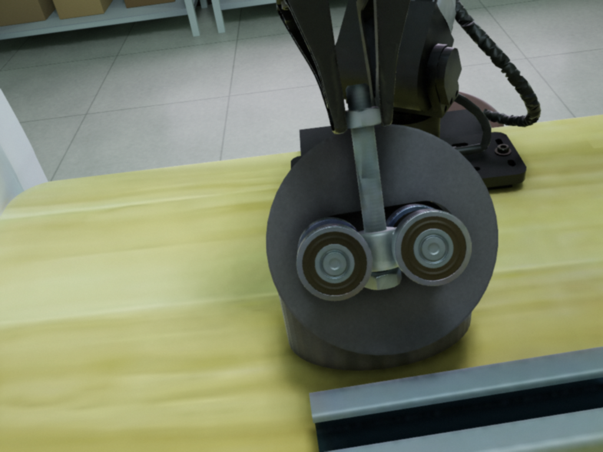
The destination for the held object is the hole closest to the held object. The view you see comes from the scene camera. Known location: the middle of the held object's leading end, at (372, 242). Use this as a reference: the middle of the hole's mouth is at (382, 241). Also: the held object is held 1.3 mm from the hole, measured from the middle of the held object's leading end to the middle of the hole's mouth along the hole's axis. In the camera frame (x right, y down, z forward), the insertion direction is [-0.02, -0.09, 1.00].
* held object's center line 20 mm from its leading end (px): (377, 248)
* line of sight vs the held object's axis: 10 degrees
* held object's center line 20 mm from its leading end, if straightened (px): (377, 247)
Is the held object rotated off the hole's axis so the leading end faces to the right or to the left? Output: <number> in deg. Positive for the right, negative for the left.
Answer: 1
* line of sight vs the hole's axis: 11 degrees
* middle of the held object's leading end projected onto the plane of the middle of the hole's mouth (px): (372, 242)
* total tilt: 2 degrees
